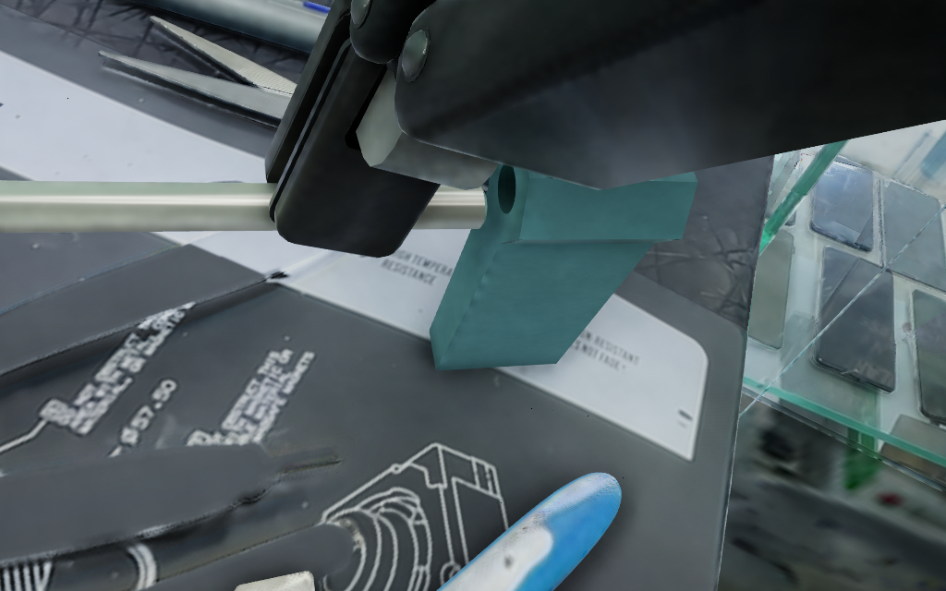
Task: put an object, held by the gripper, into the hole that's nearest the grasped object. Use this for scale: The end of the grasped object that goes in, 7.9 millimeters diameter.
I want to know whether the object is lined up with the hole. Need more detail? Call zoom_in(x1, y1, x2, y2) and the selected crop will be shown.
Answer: zoom_in(400, 100, 570, 270)
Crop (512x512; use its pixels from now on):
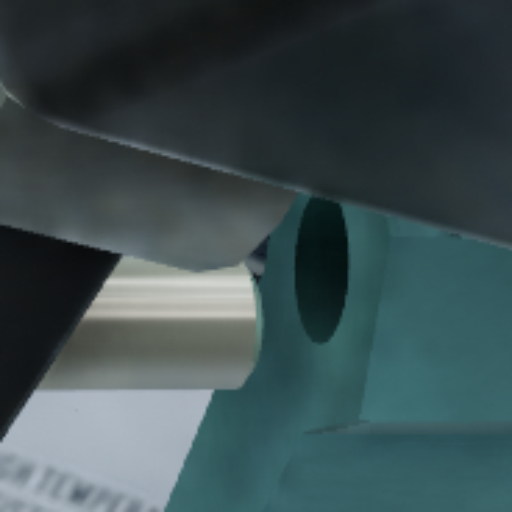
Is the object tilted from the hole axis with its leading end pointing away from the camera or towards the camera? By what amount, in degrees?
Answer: 0°
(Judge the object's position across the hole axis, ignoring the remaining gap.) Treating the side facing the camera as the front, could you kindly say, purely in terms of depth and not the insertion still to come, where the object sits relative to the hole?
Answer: In front of it
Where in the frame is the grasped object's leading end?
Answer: [246, 323]
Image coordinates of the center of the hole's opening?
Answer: [320, 266]
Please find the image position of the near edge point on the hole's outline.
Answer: [349, 266]
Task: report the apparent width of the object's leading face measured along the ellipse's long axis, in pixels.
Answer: 132
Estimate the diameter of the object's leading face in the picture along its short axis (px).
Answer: 41
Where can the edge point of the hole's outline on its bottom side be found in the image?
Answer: [319, 345]
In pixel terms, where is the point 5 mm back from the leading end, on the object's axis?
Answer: [167, 323]
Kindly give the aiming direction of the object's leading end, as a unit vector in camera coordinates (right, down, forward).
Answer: [0.95, -0.03, 0.30]
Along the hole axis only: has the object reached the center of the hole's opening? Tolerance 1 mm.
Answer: no
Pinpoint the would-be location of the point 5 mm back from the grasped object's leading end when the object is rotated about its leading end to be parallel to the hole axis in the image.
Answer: [167, 323]
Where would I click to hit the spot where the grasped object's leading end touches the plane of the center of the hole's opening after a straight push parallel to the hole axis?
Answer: [325, 324]
